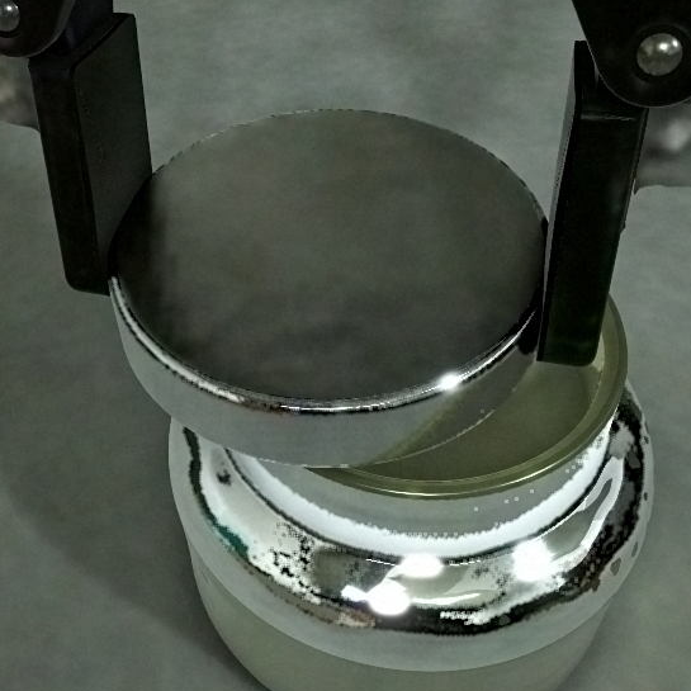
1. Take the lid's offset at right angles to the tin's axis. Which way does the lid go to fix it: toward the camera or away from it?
Toward the camera, 3.4 mm.
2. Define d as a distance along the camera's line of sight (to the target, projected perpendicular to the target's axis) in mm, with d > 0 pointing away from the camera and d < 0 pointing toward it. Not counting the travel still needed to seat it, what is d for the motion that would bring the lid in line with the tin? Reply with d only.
-3.4
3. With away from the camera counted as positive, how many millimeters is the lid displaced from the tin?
3.4 mm
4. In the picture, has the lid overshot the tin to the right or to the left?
It has overshot to the left.
